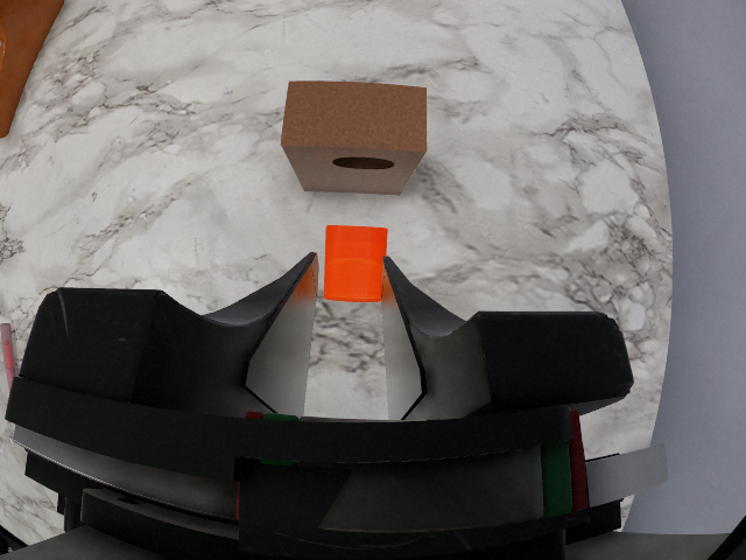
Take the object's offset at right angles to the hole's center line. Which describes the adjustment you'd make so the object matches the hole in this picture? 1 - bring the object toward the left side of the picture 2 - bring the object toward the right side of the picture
2
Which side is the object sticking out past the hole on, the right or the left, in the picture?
left
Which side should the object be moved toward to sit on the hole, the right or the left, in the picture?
right
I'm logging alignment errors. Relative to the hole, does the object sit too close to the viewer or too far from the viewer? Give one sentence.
It sits too close to the viewer.
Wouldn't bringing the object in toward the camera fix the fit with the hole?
No
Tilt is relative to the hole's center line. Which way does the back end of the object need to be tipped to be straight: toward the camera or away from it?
The back end needs to be tipped toward the camera.
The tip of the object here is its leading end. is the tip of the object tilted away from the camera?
no
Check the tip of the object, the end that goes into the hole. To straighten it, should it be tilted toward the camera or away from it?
Away from it
